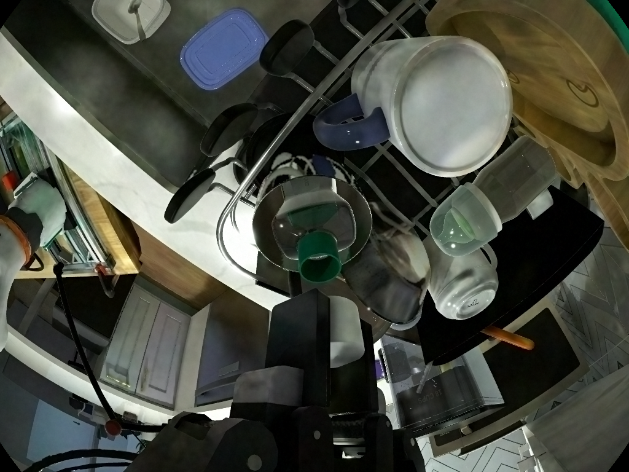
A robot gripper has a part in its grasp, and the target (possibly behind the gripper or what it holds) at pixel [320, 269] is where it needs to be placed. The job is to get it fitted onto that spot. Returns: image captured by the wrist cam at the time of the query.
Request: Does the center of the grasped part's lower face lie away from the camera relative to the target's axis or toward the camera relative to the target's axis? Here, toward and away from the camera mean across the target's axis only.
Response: Toward
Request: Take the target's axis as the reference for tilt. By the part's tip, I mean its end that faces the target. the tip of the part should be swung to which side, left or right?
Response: left
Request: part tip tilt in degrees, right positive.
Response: 3
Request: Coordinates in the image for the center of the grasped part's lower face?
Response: [327, 314]
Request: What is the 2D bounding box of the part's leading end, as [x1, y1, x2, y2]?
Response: [296, 295, 357, 329]
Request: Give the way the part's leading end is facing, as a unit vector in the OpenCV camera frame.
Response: [-0.04, -0.63, 0.78]
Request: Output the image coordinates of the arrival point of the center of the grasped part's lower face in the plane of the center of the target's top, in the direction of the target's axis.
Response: [319, 261]
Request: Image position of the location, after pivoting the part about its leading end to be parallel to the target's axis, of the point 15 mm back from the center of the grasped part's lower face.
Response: [332, 348]
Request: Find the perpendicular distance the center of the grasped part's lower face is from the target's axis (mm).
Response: 5.1 mm
